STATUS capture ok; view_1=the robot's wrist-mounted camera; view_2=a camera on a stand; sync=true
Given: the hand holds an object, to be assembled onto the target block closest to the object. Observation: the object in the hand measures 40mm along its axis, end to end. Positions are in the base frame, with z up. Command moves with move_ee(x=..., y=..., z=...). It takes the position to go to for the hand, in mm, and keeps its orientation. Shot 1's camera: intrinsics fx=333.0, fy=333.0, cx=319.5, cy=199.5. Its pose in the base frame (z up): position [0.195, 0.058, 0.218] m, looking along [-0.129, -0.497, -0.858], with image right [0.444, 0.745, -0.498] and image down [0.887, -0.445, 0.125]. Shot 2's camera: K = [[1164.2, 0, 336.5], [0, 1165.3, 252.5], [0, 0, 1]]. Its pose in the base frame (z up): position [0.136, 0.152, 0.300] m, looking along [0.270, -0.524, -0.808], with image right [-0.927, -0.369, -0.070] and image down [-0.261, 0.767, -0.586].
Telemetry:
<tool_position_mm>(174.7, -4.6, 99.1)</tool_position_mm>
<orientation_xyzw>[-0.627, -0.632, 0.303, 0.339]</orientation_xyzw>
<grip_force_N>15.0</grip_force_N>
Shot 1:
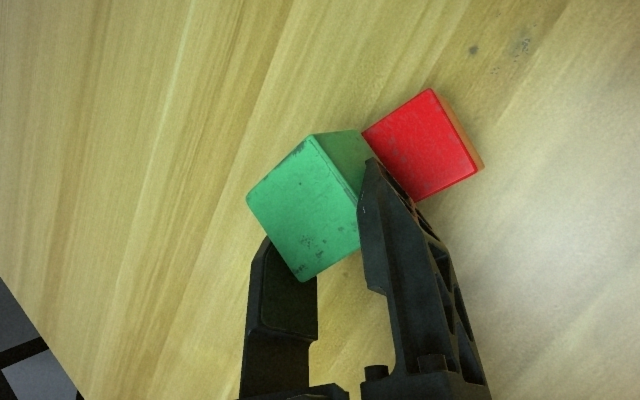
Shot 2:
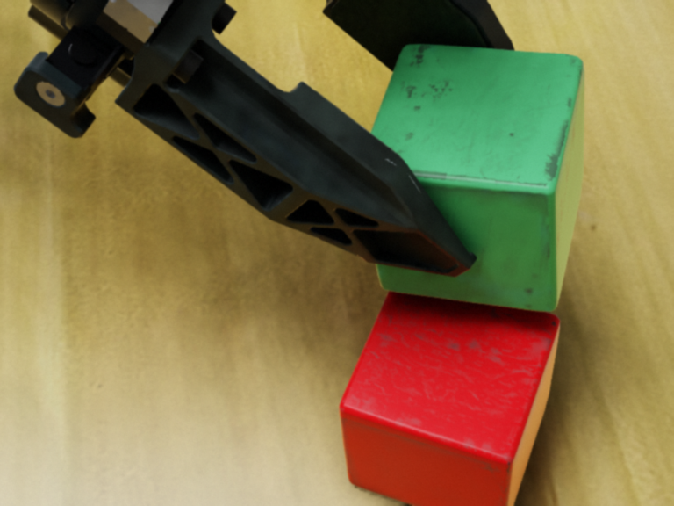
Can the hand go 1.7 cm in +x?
move_ee(x=191.7, y=-4.6, z=99.1)
